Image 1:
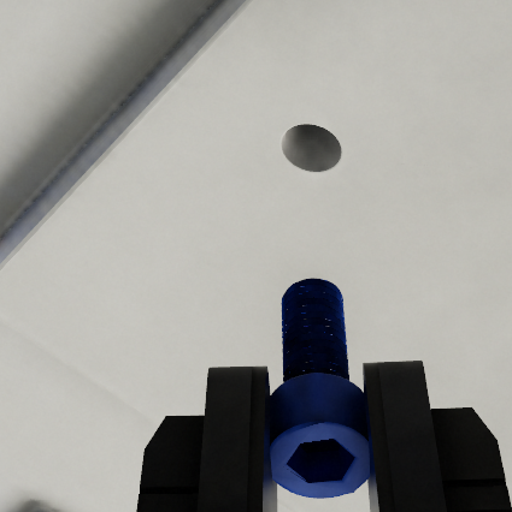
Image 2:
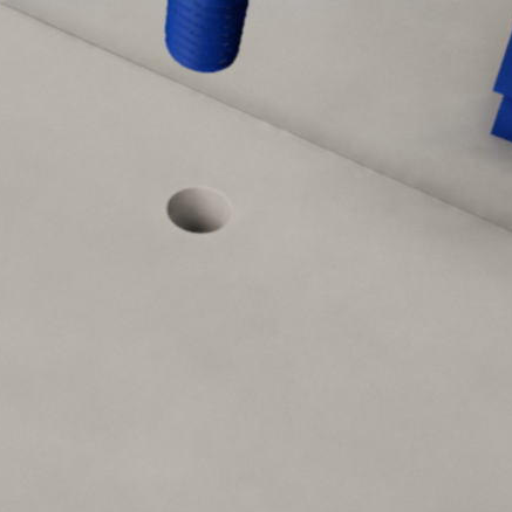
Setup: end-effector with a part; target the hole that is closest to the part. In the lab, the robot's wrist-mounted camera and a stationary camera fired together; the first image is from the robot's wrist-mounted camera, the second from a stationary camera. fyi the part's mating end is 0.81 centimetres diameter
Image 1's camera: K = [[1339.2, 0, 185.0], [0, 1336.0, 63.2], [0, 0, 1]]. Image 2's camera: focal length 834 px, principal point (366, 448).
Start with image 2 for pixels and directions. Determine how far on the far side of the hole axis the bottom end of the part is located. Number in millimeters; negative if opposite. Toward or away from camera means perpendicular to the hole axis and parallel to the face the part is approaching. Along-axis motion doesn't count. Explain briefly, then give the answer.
Image 2: leading end at (201, 43), hole at (199, 209)
Image 1: leading end at (312, 299), hole at (311, 148)
Let g be the gap along the axis, d the offset away from image 2's camera, and s the offset to the right in image 2
s ≈ 0.6 mm
In image 2 it looks 17.7 mm out along the axis: 0.71 g + 0.7 d = 17.7
In image 1 it looks 5.8 mm across the axis (right is positive): -0.99 d - 0.11 s = 5.8
Solving: g = 30.8 mm, d = -5.9 mm
=> -5.9
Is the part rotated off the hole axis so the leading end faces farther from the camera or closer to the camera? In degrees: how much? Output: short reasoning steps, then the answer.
If it were straight, the part would be seen about 55° from end-on
It's seen about 44° from end-on
Its back end leans 55 - 44 = 11° closer to the camera, so its leading end points farther from the camera
=> Farther, 11°
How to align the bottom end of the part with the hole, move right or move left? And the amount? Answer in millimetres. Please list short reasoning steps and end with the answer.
Leading end at (201, 43), hole at (199, 209)
Gap along the axis ≈ 30.7 mm
Pushed straight in, it lands at (204, 239)
Its miss has a component of 4.6 px right
Scale that way ≈ 7.09 px/mm
Offset = 4.6 / 7.09 = 0.6 mm
=> Left, 0.6 mm
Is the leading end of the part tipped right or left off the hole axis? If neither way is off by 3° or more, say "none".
Left
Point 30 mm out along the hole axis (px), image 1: (269, 289)
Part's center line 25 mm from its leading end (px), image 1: (319, 441)
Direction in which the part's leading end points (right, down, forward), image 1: [0.05, -0.51, 0.86]
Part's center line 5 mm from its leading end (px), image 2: (207, 8)
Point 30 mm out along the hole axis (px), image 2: (195, 16)
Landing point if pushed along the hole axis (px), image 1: (350, 153)
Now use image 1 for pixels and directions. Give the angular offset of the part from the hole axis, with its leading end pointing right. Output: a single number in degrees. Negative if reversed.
-11
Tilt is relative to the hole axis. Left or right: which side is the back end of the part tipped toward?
Right
